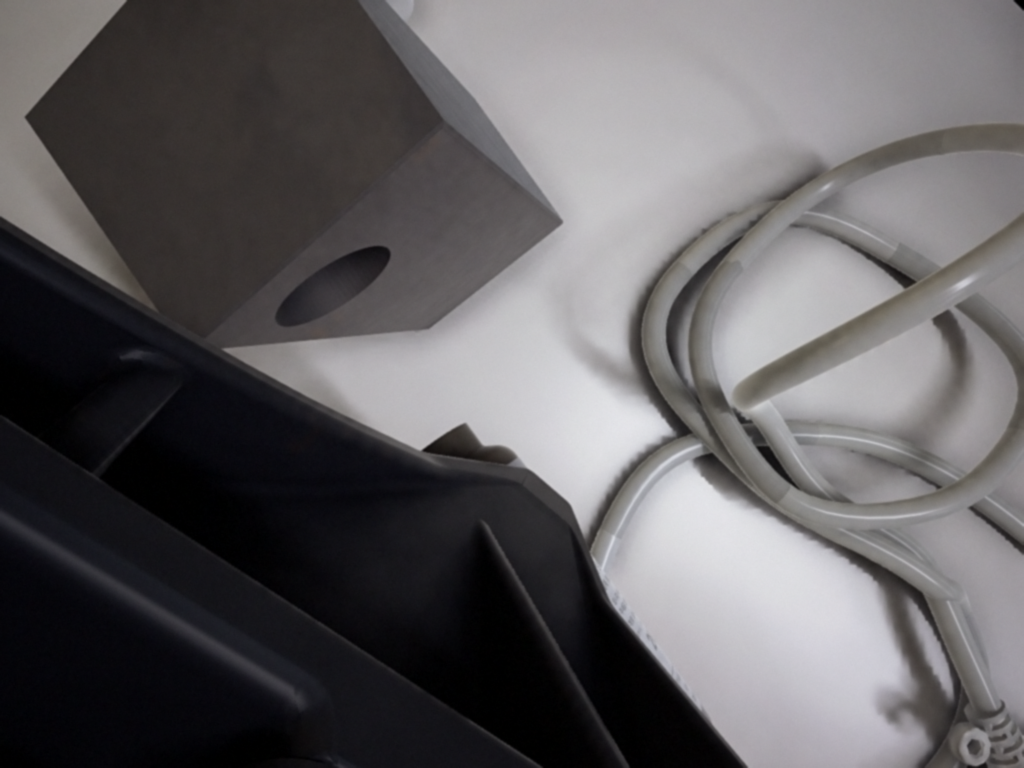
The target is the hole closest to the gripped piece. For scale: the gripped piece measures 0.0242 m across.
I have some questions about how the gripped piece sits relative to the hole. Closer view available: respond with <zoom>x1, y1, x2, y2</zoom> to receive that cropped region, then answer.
<zoom>170, 170, 500, 500</zoom>
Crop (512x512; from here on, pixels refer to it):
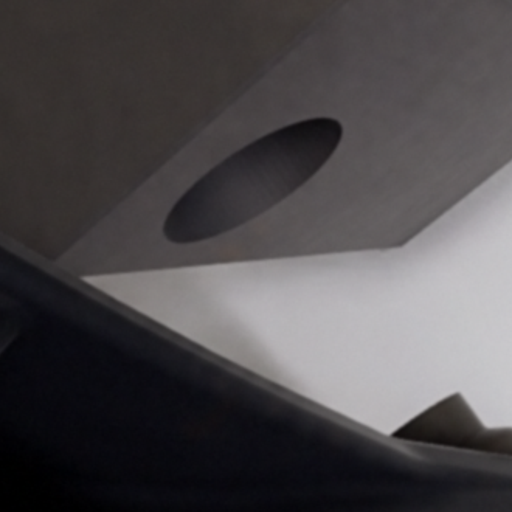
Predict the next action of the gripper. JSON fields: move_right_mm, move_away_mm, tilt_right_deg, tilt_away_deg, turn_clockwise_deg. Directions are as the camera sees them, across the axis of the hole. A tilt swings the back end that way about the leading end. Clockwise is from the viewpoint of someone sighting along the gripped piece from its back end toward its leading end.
{"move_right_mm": 2.5, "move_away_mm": 1.6, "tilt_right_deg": -1, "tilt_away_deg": 4, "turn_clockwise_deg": 0}
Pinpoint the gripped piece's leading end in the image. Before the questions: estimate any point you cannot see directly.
x=405, y=432
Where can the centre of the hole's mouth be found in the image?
x=255, y=182
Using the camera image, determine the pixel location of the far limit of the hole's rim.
x=272, y=207
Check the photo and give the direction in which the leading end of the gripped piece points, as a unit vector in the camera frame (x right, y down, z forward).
[-0.60, -0.80, 0.11]
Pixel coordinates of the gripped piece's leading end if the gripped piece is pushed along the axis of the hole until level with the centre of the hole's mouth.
x=235, y=190
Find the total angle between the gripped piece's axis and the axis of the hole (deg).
4
